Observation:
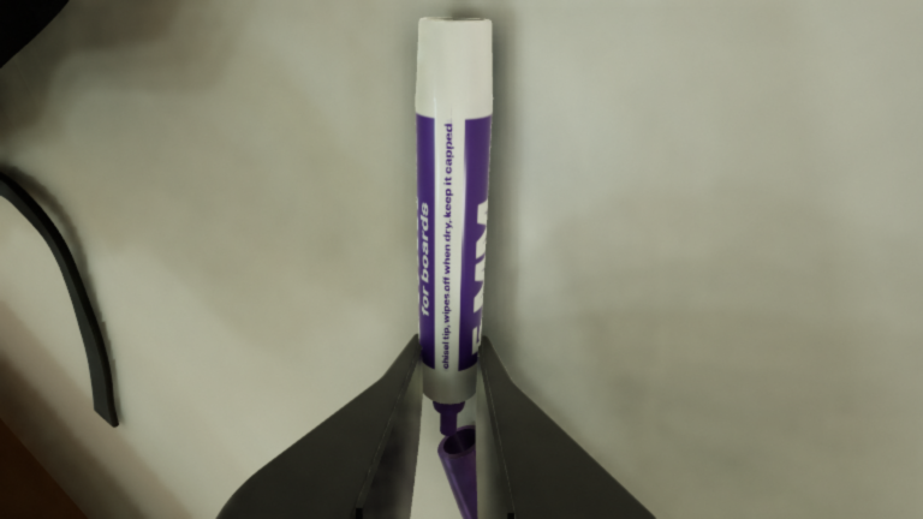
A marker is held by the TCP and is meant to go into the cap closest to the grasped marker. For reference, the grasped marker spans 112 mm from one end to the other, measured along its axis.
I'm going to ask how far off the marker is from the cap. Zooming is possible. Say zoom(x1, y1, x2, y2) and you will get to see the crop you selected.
zoom(350, 330, 490, 470)
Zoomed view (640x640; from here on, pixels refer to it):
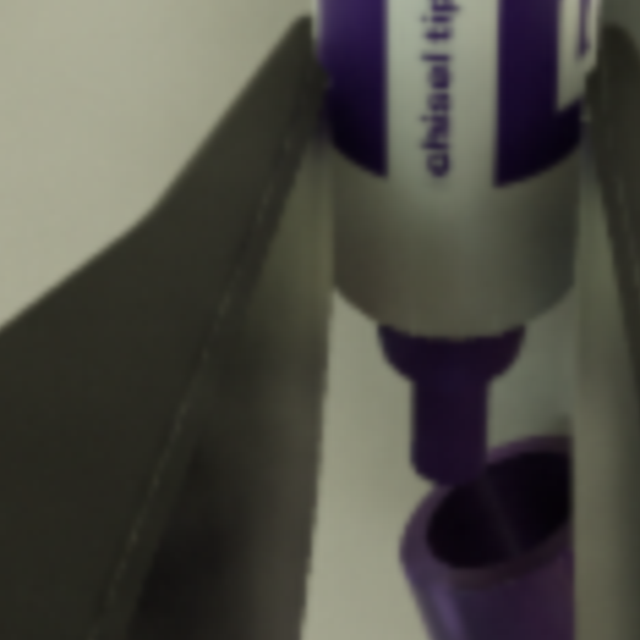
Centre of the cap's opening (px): (505, 508)
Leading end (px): (448, 480)
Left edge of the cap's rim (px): (427, 548)
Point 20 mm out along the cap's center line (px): (389, 251)
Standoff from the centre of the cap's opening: 3.5 mm
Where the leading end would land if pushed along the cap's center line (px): (469, 524)
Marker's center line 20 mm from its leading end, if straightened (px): (330, 220)
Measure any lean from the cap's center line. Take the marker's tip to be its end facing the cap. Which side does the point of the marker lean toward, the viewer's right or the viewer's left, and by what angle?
The viewer's left, 19°
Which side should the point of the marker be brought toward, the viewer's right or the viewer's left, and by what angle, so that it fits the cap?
The viewer's right, 19°
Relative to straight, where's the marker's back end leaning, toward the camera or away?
It's leaning toward the camera.
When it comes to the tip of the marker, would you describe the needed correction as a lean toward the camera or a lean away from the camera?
Toward
